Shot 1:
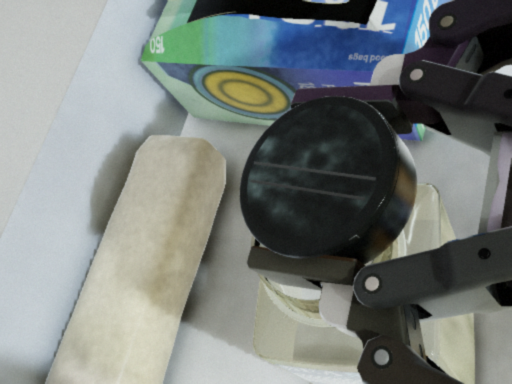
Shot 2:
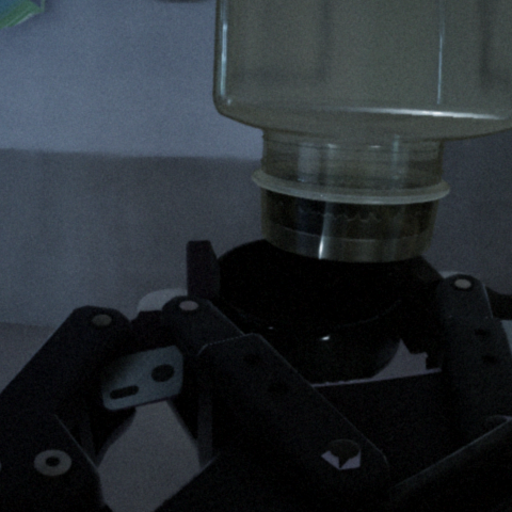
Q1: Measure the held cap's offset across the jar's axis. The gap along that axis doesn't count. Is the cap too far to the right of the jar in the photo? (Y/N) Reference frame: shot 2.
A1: N
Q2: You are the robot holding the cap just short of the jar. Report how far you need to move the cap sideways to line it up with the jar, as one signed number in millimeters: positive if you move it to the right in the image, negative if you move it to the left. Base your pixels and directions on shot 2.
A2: +9.4 mm
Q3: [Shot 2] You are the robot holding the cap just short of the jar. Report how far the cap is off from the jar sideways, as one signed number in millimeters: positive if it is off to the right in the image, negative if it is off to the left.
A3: -9.4 mm
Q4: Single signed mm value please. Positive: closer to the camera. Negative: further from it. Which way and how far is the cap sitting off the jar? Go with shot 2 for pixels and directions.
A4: 11.1
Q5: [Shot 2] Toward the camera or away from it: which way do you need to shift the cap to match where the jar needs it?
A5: Away
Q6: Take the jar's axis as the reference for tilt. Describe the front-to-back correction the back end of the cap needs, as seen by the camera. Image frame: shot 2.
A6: Leaning toward the camera
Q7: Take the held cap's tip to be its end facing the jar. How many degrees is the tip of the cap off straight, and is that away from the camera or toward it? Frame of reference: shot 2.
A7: 9°, toward the camera
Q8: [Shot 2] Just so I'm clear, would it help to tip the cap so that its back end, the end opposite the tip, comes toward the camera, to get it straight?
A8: Yes
